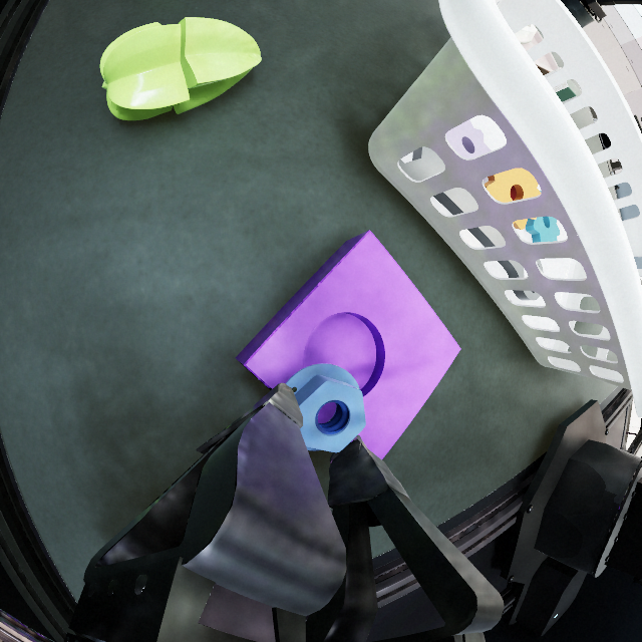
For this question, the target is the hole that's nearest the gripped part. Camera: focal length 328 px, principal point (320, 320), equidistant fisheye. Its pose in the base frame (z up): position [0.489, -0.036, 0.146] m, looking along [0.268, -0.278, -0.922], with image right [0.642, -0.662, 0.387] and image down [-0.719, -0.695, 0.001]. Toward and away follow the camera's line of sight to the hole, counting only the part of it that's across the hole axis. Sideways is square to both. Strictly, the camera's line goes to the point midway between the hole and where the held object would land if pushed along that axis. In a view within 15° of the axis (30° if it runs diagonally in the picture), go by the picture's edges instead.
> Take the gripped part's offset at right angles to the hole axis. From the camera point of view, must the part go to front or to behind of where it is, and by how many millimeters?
To behind, 9.3 mm
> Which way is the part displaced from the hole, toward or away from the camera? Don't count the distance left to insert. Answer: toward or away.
toward
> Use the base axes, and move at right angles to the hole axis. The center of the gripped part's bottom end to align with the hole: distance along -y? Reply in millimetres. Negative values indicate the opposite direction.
1.1
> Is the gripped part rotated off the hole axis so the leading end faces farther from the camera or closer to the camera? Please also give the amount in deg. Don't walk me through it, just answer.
farther, 0.3°
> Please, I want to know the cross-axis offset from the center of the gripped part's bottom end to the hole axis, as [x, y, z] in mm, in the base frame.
[23.9, -1.1, 0.0]
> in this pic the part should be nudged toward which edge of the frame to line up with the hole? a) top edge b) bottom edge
a
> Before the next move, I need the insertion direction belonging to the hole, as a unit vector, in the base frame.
[0.00, 0.00, -1.00]
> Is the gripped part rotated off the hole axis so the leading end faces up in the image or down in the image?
up
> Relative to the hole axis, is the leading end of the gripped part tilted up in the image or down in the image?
up
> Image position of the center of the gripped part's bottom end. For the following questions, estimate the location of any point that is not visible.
(319, 407)
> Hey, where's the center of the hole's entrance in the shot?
(346, 358)
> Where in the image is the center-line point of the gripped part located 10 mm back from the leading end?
(330, 416)
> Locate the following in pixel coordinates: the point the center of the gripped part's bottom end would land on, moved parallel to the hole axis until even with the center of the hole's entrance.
(308, 400)
